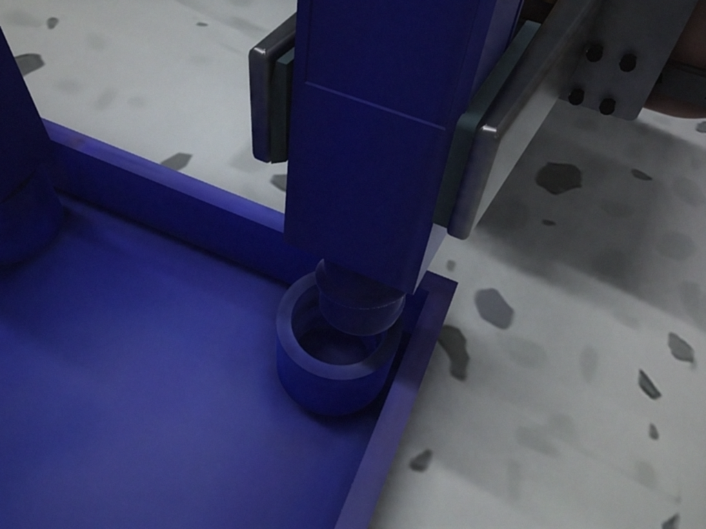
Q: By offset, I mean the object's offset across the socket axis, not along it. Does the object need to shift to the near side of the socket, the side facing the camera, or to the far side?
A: near
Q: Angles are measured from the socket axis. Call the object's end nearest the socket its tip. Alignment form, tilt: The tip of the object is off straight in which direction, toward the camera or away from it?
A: The tip is off straight by 13° toward the camera.
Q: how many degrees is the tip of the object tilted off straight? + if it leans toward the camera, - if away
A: +13°
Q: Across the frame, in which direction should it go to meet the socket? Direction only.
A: left
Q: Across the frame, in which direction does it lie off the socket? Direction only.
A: right
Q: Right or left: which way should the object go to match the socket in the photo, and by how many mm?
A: Left, 4.1 mm
